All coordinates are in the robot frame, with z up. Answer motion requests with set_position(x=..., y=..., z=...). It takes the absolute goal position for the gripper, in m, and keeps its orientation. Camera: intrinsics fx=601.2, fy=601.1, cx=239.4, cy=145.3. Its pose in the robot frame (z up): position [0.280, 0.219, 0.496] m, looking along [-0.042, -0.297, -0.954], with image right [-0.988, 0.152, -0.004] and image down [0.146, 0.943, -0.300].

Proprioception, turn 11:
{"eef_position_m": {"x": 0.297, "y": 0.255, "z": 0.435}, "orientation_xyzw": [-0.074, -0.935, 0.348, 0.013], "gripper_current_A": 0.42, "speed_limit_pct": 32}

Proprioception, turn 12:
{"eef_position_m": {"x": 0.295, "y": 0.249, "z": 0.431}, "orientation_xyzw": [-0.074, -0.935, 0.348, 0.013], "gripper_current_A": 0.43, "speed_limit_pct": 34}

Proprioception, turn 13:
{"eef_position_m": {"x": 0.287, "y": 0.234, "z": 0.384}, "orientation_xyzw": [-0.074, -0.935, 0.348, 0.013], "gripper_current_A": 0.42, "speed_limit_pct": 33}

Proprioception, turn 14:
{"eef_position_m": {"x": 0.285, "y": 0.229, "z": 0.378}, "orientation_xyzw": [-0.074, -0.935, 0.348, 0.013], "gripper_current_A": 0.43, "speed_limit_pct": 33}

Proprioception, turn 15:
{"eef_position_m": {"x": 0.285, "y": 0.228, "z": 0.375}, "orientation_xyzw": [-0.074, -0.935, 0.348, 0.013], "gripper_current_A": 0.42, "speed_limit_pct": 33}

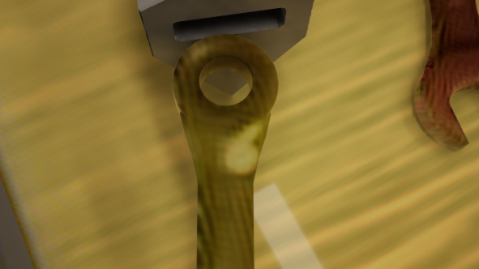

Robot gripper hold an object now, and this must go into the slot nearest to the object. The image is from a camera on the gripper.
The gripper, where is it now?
{"x": 0.285, "y": 0.228, "z": 0.375}
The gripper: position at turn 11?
{"x": 0.297, "y": 0.255, "z": 0.435}
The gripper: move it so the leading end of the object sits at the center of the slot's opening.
set_position(x=0.284, y=0.228, z=0.381)
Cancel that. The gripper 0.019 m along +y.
set_position(x=0.285, y=0.247, z=0.375)
